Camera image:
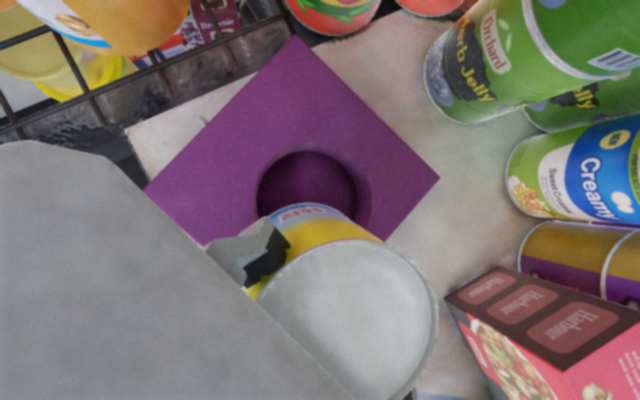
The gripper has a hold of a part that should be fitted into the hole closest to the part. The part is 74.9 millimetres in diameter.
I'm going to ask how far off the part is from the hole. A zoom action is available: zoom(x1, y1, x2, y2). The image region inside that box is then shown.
zoom(180, 50, 530, 400)
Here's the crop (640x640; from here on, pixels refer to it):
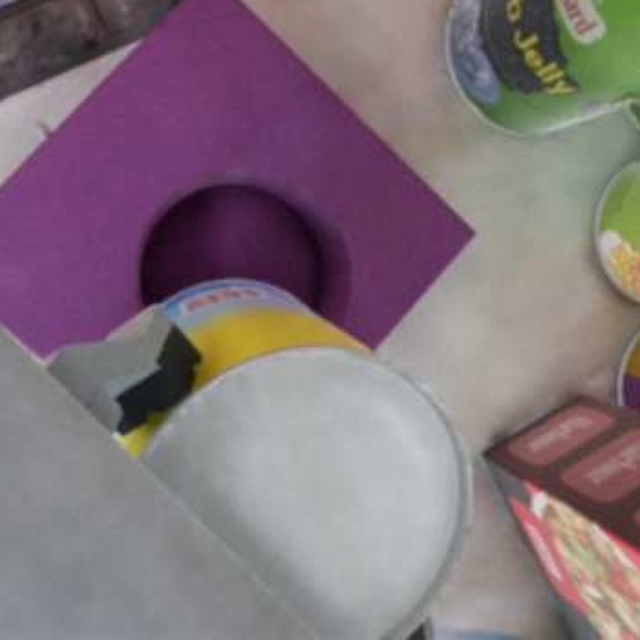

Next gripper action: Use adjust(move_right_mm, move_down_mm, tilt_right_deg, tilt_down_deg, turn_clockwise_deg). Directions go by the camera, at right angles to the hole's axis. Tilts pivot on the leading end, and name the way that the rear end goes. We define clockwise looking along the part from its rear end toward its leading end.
adjust(6.7, -36.9, -6, -9, 0)

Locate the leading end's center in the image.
(229, 392)

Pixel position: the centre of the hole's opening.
(245, 278)

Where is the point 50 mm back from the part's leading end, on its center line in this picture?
(270, 463)

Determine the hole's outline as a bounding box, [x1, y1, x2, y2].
[133, 168, 350, 387]

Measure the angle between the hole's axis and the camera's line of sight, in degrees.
7°

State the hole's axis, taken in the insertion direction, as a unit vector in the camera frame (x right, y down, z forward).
[-0.14, -0.01, 0.99]

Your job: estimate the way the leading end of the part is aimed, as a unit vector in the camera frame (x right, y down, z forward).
[-0.24, -0.16, 0.96]

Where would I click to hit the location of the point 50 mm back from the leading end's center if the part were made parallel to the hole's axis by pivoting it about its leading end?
(249, 434)

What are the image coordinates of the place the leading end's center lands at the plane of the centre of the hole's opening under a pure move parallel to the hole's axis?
(226, 384)
